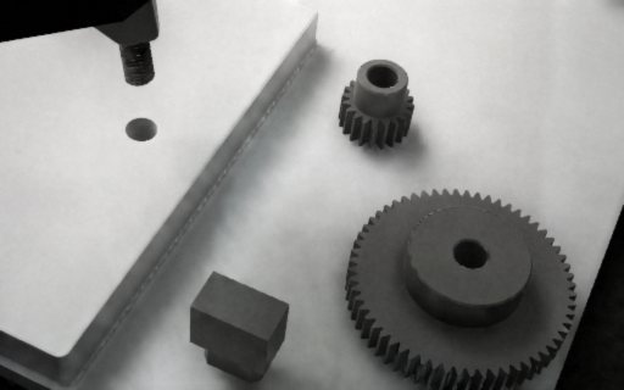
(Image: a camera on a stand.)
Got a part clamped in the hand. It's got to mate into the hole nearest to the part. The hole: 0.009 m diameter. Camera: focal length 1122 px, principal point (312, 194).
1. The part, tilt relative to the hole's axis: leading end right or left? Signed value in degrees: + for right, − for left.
6

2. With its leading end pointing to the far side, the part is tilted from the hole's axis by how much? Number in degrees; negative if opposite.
-4

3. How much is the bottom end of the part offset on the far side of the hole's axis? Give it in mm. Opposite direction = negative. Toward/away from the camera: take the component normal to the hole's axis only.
-0.1

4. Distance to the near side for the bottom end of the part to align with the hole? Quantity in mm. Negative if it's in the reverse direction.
-0.1

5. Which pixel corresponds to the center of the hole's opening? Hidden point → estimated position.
(141, 129)

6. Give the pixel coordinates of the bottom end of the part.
(140, 77)

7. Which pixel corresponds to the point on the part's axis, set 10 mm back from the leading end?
(135, 48)

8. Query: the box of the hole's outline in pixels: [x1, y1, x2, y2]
[125, 118, 157, 140]

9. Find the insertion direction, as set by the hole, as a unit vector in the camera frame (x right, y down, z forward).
[-0.09, 0.64, 0.76]

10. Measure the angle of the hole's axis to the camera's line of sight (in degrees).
43°

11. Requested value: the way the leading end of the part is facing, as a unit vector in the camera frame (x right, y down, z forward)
[0.02, 0.69, 0.72]

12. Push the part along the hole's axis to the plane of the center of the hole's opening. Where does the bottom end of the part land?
(141, 129)

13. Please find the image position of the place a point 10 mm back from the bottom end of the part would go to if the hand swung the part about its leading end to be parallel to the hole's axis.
(139, 50)
